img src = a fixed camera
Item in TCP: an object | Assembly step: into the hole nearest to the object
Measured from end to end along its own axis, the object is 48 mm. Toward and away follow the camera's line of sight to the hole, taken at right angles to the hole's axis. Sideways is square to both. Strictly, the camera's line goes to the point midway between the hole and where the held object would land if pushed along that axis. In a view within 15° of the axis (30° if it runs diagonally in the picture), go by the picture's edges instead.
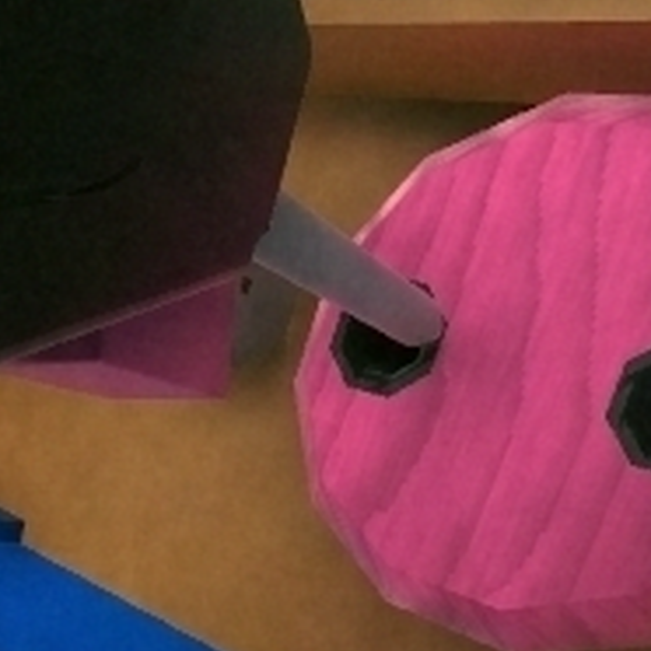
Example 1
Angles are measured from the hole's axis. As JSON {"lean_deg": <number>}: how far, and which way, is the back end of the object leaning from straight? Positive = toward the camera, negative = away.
{"lean_deg": 4}
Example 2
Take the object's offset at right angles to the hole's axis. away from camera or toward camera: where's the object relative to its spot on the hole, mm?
toward camera, 4 mm
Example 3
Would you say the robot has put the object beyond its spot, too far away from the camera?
No
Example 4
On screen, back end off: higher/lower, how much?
Higher, 2°
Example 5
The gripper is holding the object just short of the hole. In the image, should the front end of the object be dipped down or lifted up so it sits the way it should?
up
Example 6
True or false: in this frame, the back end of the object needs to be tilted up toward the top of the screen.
False
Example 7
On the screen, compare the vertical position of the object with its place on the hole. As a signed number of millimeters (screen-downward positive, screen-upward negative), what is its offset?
-2 mm
